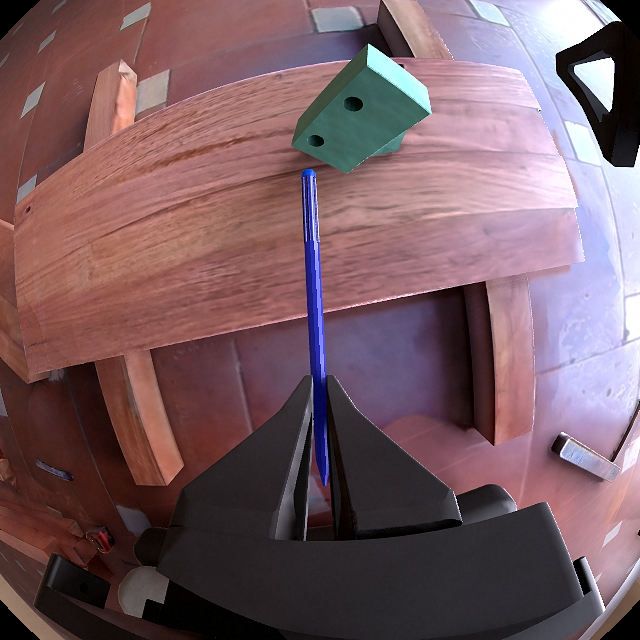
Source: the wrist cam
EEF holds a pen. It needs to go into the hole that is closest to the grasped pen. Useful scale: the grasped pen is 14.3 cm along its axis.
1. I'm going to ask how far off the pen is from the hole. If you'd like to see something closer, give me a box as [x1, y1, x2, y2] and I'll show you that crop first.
[220, 60, 400, 240]
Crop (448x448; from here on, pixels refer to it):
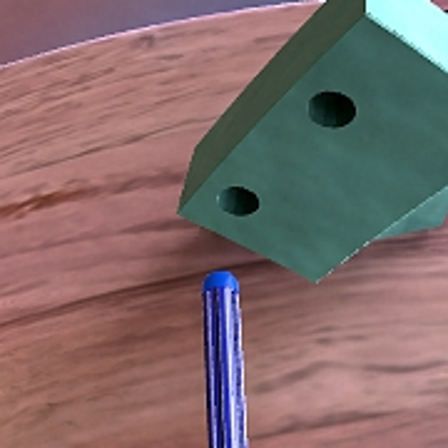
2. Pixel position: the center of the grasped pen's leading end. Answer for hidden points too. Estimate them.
(219, 278)
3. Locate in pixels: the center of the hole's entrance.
(238, 201)
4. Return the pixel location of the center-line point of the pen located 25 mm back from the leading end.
(225, 393)
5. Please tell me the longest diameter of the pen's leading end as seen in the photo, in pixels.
36 px
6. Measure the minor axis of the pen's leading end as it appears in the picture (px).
19 px
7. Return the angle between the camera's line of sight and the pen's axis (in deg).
56°
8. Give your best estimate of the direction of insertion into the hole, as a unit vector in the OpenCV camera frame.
[0.13, -0.97, 0.19]
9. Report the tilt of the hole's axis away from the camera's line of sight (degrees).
44°
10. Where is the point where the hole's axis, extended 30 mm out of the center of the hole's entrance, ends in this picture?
(217, 302)
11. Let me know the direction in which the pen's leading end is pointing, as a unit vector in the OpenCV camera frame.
[-0.05, -1.00, 0.08]
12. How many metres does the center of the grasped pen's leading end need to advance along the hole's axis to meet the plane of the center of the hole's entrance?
0.0298 m
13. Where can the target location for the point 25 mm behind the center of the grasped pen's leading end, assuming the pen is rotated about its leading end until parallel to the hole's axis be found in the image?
(198, 385)
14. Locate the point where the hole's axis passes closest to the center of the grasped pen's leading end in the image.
(218, 301)
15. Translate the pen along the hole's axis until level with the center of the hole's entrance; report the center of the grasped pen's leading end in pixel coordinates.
(240, 177)
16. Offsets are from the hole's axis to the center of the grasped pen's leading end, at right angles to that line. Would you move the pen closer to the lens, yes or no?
No
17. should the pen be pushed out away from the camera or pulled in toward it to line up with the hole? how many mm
pushed out away from the camera, 7.5 mm
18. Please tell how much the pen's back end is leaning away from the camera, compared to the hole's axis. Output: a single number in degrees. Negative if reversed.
5
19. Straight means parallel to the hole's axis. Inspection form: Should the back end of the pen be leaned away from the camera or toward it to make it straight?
The back end should be leaned 5° toward the camera.
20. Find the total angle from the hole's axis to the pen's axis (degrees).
12°
